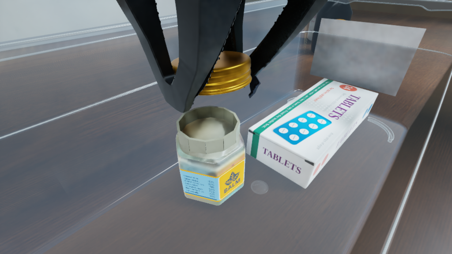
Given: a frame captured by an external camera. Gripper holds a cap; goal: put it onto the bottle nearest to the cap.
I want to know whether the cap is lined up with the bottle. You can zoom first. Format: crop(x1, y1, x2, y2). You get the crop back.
crop(160, 30, 300, 170)
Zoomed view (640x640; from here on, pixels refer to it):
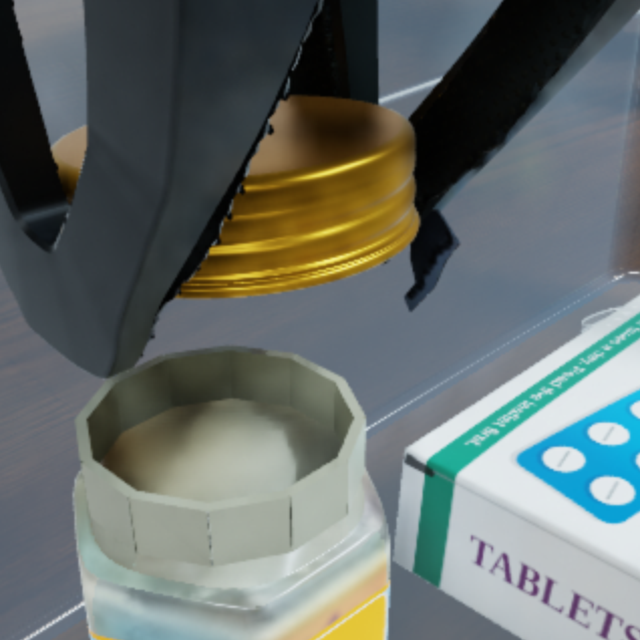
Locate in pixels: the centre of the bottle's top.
(220, 418)
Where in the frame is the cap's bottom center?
(239, 233)
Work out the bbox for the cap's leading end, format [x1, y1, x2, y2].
[58, 183, 419, 301]
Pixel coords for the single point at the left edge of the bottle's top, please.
(74, 427)
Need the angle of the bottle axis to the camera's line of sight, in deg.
56°
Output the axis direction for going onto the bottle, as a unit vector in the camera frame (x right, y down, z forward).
[0.01, 0.81, 0.58]
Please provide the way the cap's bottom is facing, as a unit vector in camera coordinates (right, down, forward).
[0.06, 0.87, 0.50]
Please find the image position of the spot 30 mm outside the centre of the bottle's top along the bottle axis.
(202, 180)
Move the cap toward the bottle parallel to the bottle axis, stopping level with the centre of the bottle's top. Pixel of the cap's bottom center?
(247, 389)
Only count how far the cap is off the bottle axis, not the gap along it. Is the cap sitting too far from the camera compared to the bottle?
Yes
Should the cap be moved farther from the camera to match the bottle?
No
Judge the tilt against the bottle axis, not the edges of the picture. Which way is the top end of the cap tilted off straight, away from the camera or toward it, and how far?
Away from the camera, 6 degrees
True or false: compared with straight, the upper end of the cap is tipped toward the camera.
False
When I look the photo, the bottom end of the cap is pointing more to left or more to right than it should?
right
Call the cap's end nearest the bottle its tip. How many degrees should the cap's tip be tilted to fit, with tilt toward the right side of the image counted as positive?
-2°
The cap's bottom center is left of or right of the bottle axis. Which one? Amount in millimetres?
right, 3.7 mm
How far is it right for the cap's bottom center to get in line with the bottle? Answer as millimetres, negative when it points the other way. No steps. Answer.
-3.7
